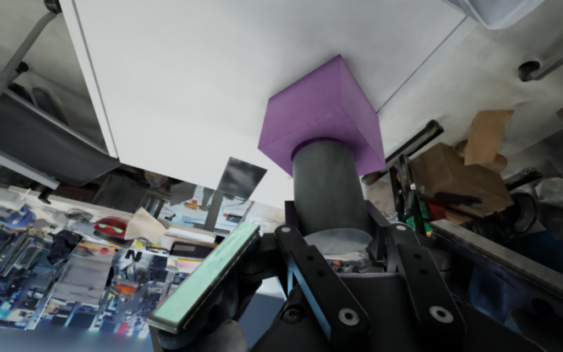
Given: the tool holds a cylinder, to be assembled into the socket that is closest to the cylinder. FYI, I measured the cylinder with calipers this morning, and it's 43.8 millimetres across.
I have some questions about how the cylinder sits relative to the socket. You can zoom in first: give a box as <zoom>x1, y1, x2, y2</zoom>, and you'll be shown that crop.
<zoom>250, 100, 420, 270</zoom>
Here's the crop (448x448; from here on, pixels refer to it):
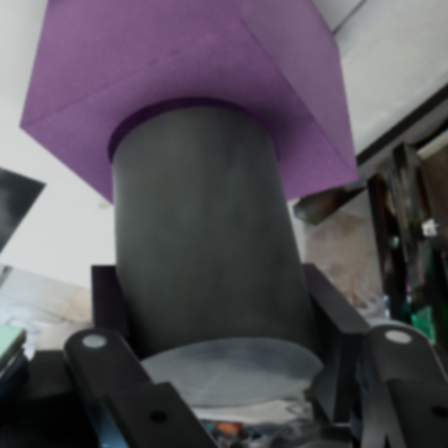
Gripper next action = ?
Swing the cylinder's tail end 7 degrees left, pivoting on its leading end. Shift the cylinder 2.8 mm away from the camera. Then slide it straight in.
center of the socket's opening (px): (192, 156)
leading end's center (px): (191, 159)
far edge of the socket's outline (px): (190, 205)
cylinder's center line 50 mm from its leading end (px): (215, 327)
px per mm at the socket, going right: 3.6
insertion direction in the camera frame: [0.12, -0.81, 0.57]
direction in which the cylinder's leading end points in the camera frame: [-0.01, -0.81, 0.58]
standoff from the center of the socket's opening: 3.4 mm
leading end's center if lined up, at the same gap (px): (192, 165)
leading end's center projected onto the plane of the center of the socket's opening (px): (191, 150)
